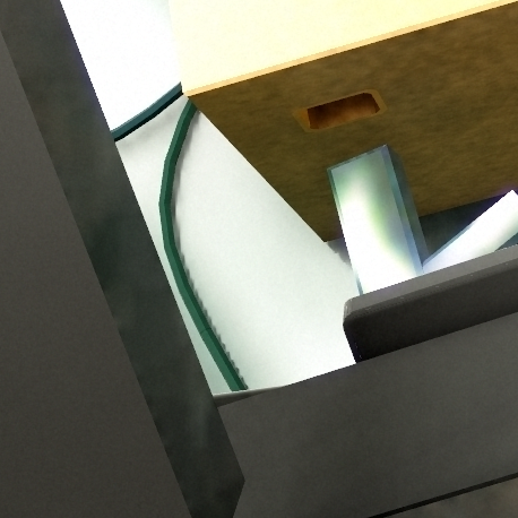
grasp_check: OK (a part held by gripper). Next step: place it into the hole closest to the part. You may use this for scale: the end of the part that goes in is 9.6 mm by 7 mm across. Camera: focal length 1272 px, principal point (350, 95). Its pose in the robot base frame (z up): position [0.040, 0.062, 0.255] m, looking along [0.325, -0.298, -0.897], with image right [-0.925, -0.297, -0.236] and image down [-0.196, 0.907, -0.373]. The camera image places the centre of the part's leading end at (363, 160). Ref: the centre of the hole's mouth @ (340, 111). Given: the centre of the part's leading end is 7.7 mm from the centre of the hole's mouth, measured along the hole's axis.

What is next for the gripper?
Roll the part 9 degrees clockwise, as seen from its tail end. Shift the part 1.7 mm to the left and 0.5 mm toward the viewer. Then slide it straight in.
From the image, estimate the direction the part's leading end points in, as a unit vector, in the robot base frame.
[0.49, -0.87, -0.02]
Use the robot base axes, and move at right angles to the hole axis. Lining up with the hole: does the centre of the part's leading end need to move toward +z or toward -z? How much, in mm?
+z, 0.8 mm
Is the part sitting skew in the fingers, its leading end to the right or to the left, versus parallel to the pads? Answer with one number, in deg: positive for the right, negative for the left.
3
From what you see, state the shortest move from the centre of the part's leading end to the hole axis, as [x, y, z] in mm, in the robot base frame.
[1.4, 0.8, 0.8]
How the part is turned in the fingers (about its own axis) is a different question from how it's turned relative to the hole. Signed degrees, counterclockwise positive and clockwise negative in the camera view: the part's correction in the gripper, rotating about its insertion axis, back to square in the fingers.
-8°
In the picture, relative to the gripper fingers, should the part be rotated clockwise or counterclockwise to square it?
It should be rotated clockwise.
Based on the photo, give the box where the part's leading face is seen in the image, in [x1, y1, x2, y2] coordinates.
[323, 142, 403, 178]
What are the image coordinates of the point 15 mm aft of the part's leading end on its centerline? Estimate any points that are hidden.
(386, 263)
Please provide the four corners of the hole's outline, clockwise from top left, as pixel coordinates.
(297, 111), (369, 91), (381, 111), (312, 131)
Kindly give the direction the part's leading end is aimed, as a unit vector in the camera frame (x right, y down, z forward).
[-0.19, -0.88, 0.44]
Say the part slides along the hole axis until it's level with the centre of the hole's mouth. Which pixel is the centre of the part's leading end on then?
(352, 110)
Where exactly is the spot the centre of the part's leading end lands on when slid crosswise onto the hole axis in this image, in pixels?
(351, 162)
